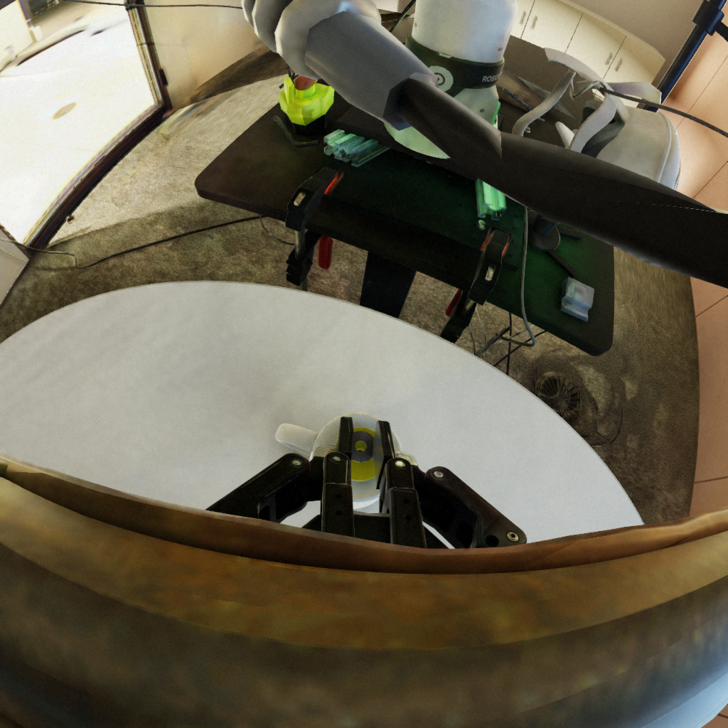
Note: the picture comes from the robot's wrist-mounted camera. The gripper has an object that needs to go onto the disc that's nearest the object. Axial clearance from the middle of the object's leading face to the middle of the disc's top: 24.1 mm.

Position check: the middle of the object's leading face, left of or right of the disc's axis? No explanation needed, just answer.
Left
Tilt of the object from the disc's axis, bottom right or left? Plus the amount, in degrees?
Unclear from this view: somewhere between 34° left and 32° right. A closer look or another angle would help.
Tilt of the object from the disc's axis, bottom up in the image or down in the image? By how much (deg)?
Hard to tell from this view: probably between 29° up and 37° down. A closer look or another angle would help.
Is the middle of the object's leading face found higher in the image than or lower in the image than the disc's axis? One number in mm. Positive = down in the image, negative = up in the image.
-2
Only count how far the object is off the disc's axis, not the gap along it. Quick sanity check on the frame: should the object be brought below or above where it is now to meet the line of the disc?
Below
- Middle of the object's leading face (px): (360, 446)
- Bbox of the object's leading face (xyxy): [344, 431, 376, 462]
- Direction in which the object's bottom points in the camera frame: [-0.12, 0.40, 0.91]
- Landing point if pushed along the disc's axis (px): (357, 451)
